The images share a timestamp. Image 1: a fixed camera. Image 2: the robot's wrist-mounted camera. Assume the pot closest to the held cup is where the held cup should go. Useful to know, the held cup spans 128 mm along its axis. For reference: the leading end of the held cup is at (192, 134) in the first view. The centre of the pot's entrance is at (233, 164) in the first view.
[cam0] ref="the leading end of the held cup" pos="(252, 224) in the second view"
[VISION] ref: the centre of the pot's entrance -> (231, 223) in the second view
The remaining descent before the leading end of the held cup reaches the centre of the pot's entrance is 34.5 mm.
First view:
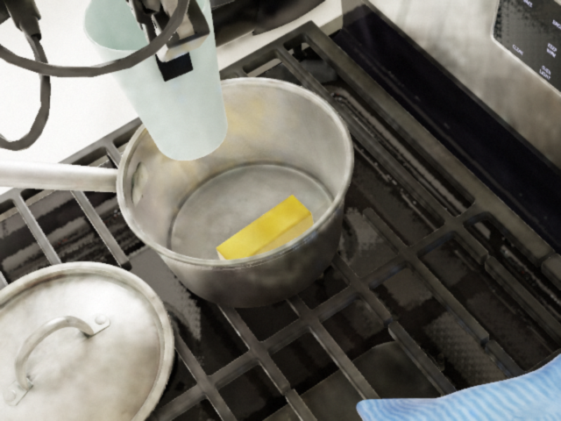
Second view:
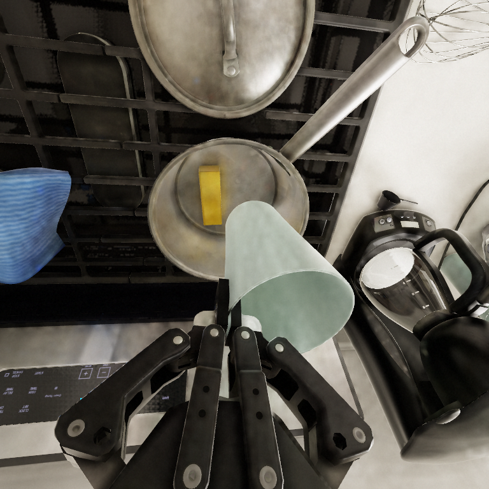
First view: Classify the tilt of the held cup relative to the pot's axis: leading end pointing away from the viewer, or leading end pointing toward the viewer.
toward
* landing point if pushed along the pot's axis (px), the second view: (248, 209)
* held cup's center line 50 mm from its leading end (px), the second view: (262, 251)
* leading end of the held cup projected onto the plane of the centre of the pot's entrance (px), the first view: (201, 162)

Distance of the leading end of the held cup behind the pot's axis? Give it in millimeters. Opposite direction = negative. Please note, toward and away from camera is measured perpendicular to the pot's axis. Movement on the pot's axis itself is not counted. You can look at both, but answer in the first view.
12.8

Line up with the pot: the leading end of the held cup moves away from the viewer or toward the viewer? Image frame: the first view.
toward
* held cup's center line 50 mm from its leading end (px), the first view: (175, 89)
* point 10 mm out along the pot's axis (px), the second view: (231, 227)

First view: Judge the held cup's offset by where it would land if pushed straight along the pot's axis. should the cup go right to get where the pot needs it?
yes

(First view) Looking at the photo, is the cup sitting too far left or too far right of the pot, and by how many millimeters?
Too far left, 23.6 mm
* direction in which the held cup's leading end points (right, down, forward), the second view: [-0.17, -0.56, 0.81]
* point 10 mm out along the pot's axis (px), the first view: (231, 156)
